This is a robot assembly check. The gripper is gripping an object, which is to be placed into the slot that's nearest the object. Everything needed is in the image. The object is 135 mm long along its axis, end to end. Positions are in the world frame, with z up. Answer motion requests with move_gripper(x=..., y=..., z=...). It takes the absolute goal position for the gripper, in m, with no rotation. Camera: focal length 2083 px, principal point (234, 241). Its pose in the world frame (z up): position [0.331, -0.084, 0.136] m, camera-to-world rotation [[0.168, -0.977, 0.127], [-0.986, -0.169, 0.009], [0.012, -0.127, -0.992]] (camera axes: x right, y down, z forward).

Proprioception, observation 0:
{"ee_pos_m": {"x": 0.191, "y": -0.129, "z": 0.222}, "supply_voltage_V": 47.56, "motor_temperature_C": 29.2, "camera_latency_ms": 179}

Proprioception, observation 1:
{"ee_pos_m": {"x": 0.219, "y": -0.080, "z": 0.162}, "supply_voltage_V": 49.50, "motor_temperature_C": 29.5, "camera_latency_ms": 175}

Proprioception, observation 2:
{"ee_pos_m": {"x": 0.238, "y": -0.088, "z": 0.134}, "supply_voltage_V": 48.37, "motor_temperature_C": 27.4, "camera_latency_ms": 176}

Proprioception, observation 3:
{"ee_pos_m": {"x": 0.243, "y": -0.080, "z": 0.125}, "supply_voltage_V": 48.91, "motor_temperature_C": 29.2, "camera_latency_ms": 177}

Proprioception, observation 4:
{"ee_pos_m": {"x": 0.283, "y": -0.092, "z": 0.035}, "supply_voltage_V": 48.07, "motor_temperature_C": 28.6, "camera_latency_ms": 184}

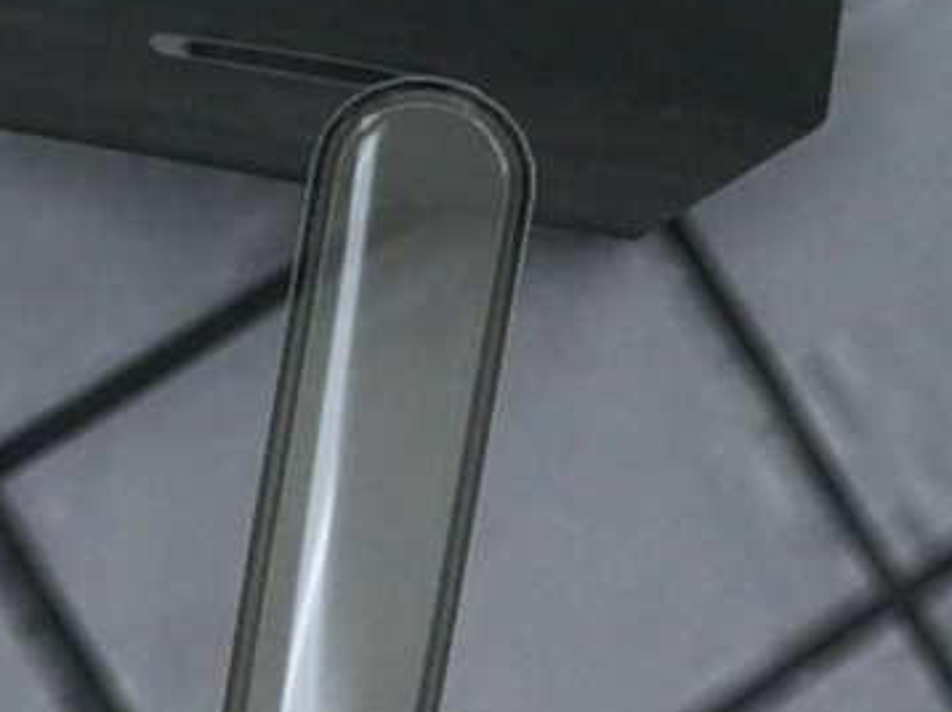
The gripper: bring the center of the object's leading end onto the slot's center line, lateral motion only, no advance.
move_gripper(x=0.283, y=-0.086, z=0.031)
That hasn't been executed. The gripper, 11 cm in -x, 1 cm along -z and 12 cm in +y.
move_gripper(x=0.173, y=0.028, z=0.025)
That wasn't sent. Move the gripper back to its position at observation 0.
move_gripper(x=0.191, y=-0.129, z=0.222)
